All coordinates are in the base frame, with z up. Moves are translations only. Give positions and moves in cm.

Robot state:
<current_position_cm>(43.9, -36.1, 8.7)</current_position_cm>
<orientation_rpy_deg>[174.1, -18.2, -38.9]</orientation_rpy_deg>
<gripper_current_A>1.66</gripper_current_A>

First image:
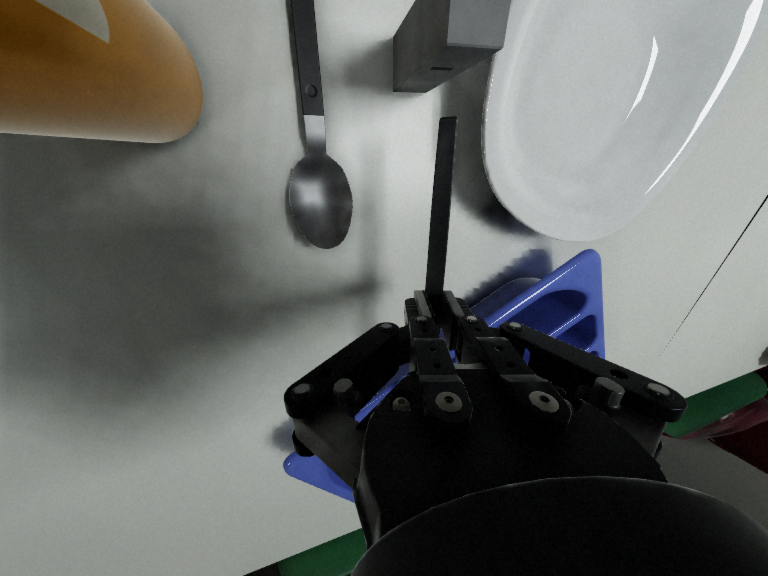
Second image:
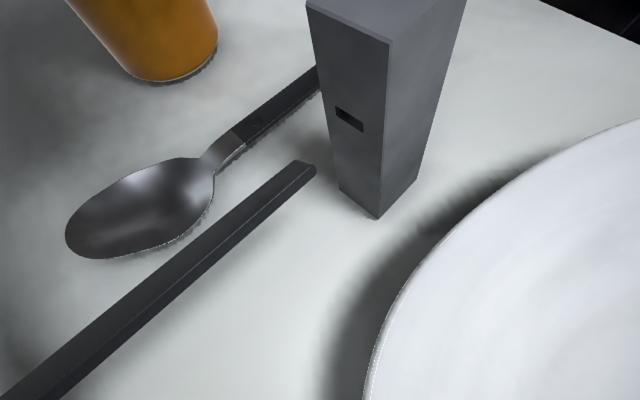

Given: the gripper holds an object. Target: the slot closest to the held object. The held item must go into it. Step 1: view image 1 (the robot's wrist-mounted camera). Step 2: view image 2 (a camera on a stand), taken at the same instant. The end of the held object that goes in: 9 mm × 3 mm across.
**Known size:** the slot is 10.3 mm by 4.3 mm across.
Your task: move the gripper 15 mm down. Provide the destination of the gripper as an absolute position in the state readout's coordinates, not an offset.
(43.9, -36.1, 7.2)
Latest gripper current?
1.66 A
